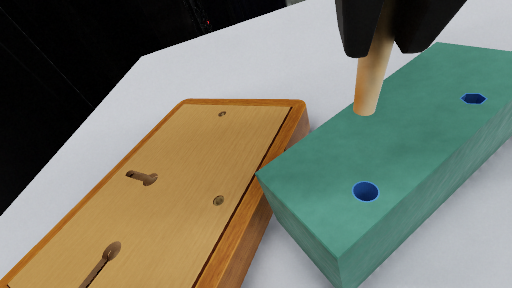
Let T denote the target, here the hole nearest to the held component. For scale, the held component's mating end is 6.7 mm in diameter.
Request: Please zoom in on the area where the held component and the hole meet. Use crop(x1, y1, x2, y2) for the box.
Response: crop(190, 0, 460, 270)
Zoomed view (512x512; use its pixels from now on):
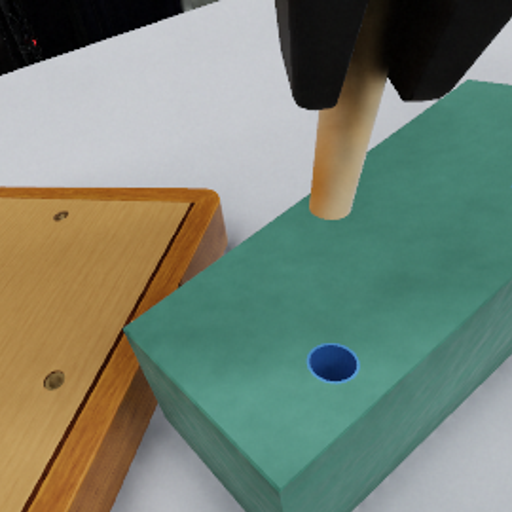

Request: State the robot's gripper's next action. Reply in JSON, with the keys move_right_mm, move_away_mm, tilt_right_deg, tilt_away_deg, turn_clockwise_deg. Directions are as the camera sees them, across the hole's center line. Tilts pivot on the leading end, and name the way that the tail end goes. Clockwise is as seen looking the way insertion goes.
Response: {"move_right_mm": 0.4, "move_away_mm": -2.2, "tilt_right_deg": -8, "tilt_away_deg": 1, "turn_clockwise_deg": 0}

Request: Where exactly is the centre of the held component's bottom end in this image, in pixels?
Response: [329, 207]

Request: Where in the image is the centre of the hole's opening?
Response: [332, 362]

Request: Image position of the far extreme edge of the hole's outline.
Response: [332, 345]

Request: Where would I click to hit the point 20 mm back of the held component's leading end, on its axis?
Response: [359, 49]

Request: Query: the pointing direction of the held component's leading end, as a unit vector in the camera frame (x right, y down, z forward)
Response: [0.18, 0.68, 0.71]

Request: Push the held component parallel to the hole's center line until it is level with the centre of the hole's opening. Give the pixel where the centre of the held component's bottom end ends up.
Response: [330, 352]

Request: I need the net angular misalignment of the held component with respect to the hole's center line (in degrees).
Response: 7.9°
